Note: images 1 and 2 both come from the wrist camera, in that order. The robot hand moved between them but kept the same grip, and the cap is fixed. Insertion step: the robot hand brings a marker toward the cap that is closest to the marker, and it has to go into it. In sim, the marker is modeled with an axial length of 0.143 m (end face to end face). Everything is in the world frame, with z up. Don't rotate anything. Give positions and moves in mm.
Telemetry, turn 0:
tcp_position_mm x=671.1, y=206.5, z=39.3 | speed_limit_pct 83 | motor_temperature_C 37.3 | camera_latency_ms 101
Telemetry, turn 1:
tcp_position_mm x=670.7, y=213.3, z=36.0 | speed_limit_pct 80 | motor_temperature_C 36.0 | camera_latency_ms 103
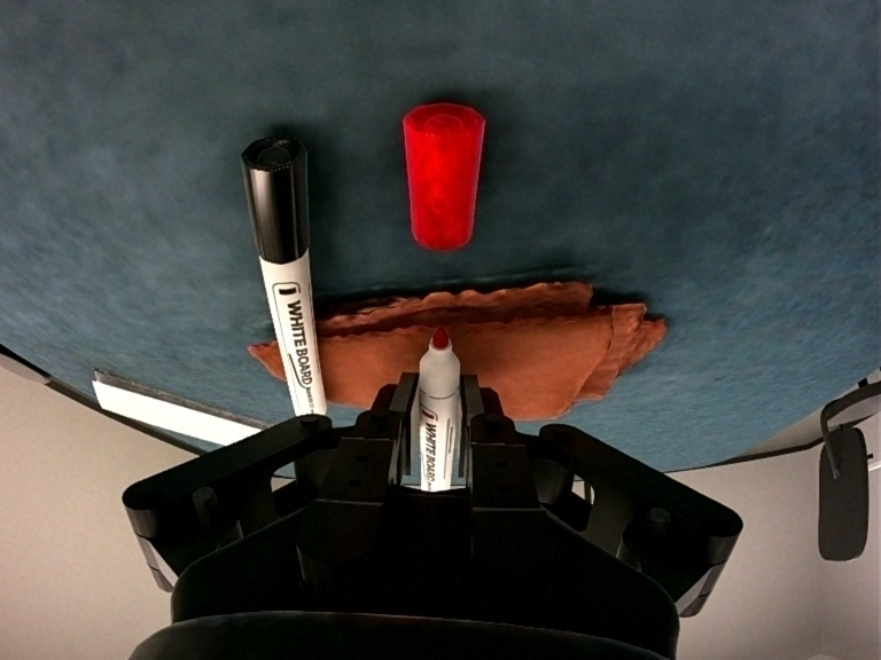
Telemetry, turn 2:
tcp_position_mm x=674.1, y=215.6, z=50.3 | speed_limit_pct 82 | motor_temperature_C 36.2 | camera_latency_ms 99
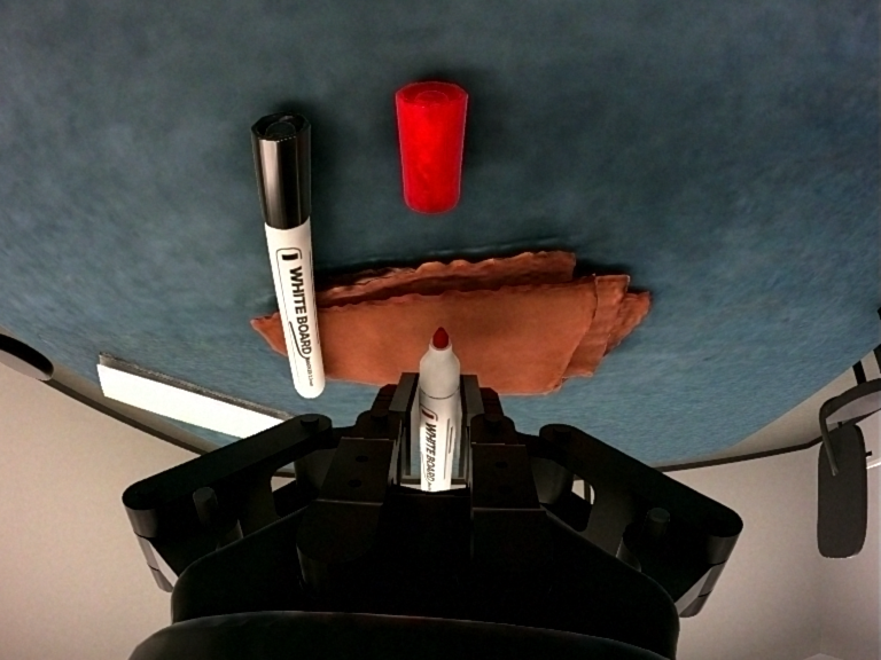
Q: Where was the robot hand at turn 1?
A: x=670.7, y=213.3, z=36.0
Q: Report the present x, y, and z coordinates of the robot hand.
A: x=674.1, y=215.6, z=50.3
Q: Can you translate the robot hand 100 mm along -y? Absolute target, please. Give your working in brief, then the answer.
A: Now at x=674.1, y=215.6, z=50.3
Move by x=0.0, y=-100.0, z=0.0
x: 674.1 + 0.0 = 674.1
y: 215.6 - 100.0 = 115.6
z: 50.3 + 0.0 = 50.3
So: x=674.1, y=115.6, z=50.3
